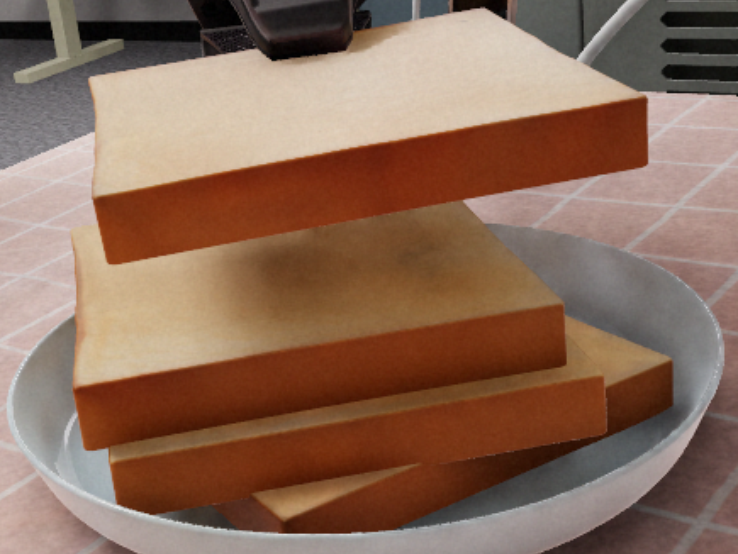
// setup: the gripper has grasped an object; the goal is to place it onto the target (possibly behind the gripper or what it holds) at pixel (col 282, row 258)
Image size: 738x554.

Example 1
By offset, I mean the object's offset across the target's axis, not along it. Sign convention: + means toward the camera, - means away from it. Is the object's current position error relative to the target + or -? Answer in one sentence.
The error is +.

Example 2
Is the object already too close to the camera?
Yes

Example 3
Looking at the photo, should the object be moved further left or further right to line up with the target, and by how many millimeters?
Further left, 15.3 mm
